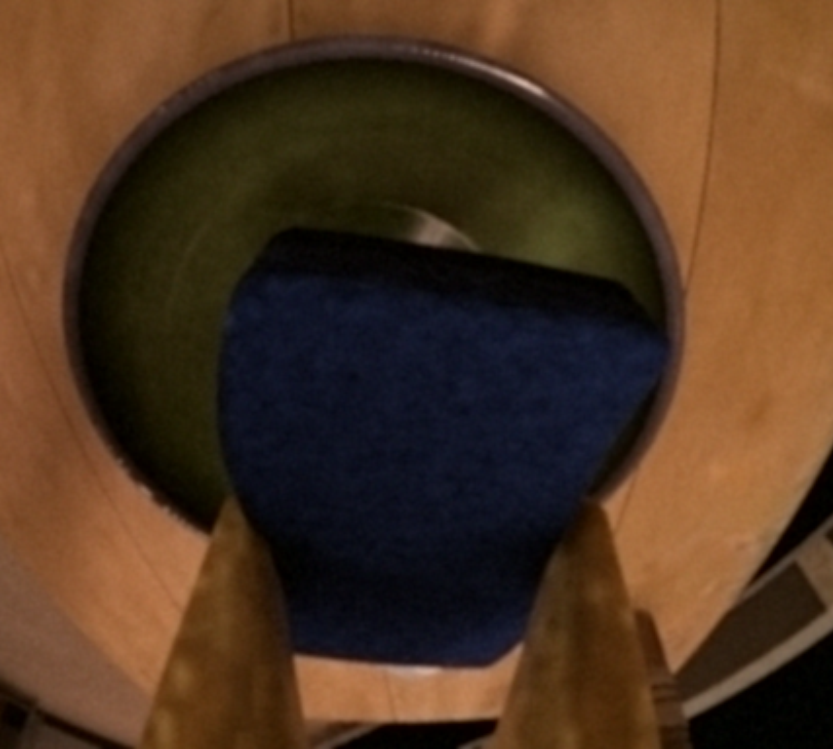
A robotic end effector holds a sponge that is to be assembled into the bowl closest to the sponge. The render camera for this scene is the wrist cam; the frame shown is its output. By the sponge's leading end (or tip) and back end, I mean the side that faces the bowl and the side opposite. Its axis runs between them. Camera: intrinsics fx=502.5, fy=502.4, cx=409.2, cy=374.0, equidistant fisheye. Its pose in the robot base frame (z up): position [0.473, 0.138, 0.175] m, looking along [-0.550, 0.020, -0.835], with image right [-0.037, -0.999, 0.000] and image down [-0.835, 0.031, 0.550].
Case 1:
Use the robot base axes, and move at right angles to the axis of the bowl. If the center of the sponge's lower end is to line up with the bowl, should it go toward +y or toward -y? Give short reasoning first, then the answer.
Move to the right ≈ -14.8 mm, along [-0.12, -0.99, 0.00]
Move away from the viewer ≈ 9.7 mm, along [-0.99, 0.12, 0.00]
y: -14.8 × -0.99 + 9.7 × 0.12 = 15.8 mm
Final answer: +y

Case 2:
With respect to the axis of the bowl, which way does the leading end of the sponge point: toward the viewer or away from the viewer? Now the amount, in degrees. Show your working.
If it were straight, the sponge would be seen about 46° from end-on
It's seen about 46° from end-on
Its back end leans 46 - 46 = 0°
Final answer: 0 degrees

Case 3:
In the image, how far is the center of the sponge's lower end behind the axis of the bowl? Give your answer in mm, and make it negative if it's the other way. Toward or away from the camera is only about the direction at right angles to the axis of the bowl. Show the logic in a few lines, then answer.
Leading end at [412, 482], bowl at [361, 404]
Gap along the axis ≈ 41.8 mm
Pushed straight in, it lands at [411, 381]
Its miss has a component of 26.1 px toward the viewer
Scale that way ≈ 2.69 px/mm
Offset = 26.1 / 2.69 = 9.7 mm
Final answer: -9.7

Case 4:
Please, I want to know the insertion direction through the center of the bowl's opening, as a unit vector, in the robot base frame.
[0.00, 0.00, -1.00]

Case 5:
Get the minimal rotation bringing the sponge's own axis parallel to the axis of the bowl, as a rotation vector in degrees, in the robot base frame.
[0, 1, 0]

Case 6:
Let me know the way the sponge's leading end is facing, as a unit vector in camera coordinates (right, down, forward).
[0.00, -0.56, 0.83]

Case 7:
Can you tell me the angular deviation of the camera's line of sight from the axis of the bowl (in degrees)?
37
